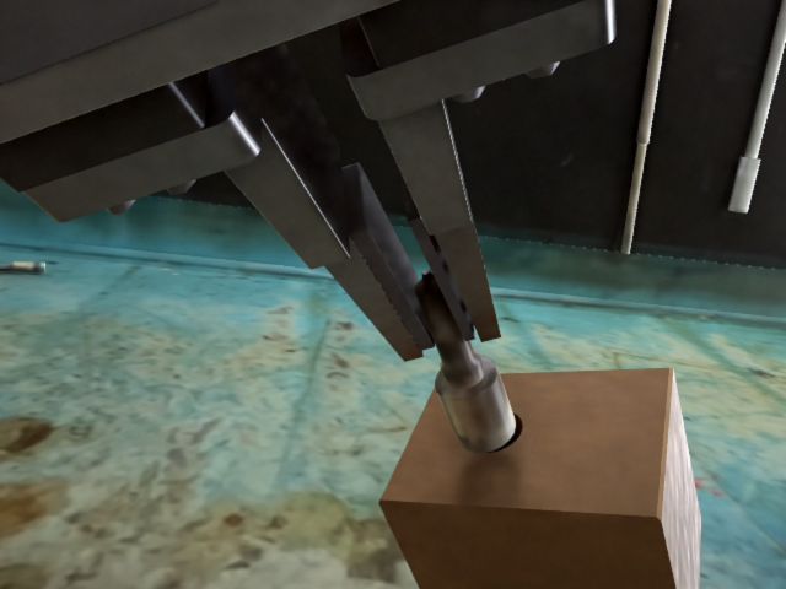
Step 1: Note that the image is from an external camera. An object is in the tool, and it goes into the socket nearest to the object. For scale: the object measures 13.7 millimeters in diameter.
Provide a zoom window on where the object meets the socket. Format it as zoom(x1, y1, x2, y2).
zoom(310, 250, 630, 570)
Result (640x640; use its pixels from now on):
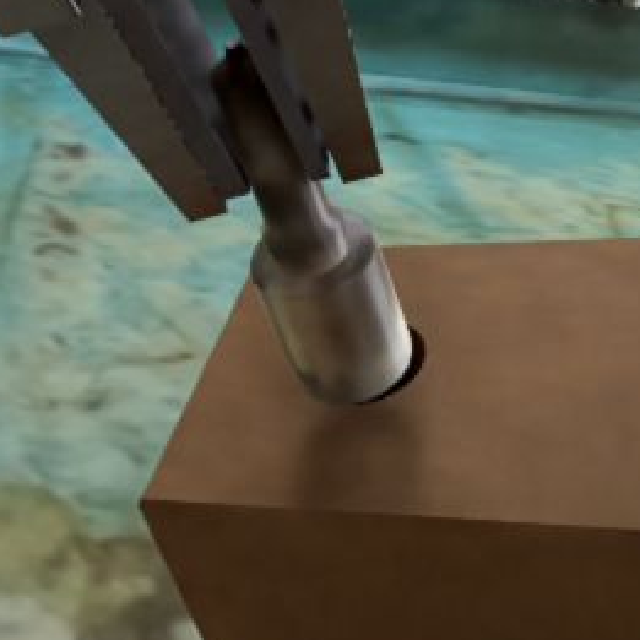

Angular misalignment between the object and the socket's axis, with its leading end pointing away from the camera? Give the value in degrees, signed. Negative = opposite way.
7

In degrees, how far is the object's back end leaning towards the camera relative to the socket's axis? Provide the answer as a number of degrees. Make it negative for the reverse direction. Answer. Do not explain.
7

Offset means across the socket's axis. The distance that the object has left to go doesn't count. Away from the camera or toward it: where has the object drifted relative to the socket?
Toward it

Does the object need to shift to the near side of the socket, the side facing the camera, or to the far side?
far
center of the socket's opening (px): (364, 360)
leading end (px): (352, 358)
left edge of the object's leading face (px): (294, 378)
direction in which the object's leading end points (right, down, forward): [0.33, 0.77, 0.55]

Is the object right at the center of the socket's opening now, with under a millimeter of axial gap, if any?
no
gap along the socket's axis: 0.0058 m
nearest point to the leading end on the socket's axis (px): (351, 323)
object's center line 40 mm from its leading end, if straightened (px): (245, 59)
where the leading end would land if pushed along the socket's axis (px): (365, 395)
